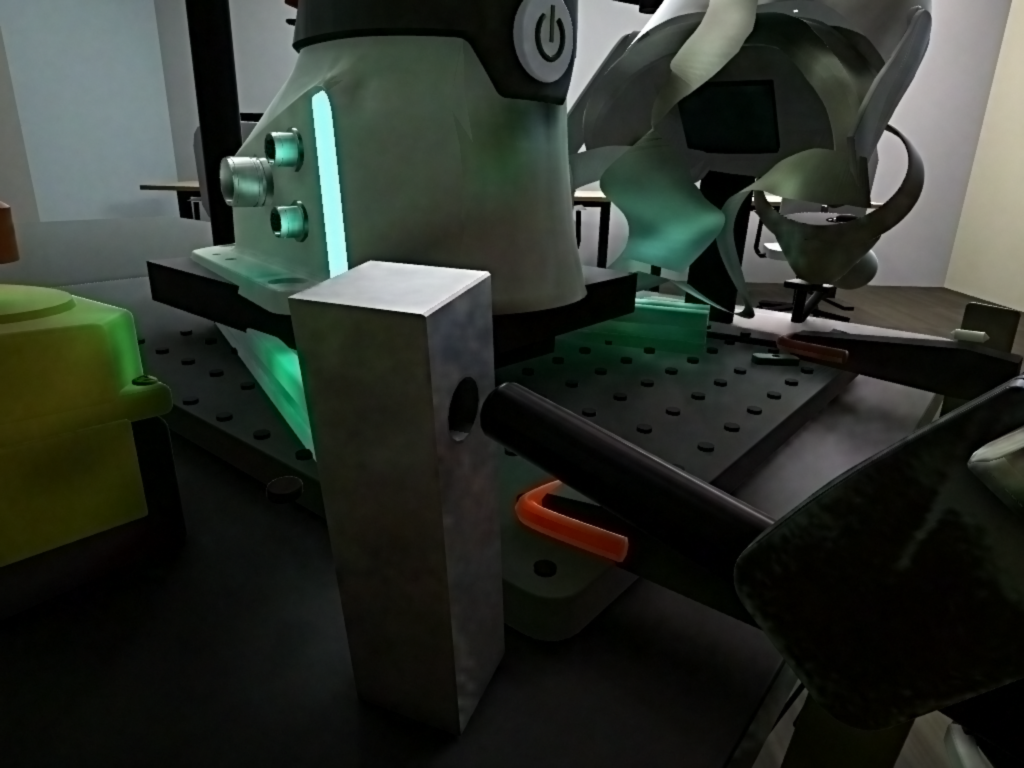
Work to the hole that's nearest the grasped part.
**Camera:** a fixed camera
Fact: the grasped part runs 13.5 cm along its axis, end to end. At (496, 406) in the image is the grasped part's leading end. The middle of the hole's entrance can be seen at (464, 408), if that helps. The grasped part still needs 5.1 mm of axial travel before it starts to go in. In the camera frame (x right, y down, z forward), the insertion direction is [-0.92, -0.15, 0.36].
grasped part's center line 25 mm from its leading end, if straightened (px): (636, 431)
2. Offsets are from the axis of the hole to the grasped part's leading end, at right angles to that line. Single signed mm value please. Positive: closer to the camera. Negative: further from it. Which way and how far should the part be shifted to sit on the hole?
2.2
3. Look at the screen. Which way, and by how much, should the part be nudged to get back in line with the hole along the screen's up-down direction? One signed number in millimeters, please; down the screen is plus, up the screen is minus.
+1.3 mm
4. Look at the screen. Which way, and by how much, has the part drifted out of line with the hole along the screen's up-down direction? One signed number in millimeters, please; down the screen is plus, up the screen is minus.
-1.3 mm
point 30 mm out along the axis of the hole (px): (632, 438)
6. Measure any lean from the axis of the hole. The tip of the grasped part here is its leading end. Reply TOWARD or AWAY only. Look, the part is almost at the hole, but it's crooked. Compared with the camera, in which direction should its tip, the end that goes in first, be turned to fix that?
TOWARD
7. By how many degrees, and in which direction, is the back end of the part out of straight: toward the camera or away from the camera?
14.9°, toward the camera
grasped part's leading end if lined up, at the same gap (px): (490, 413)
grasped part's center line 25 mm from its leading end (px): (611, 471)
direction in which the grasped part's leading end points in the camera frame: [-0.73, -0.38, 0.57]
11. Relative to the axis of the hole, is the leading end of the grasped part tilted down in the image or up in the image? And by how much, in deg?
15.8° up
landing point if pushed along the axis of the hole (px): (470, 402)
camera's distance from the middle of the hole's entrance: 11.7 cm
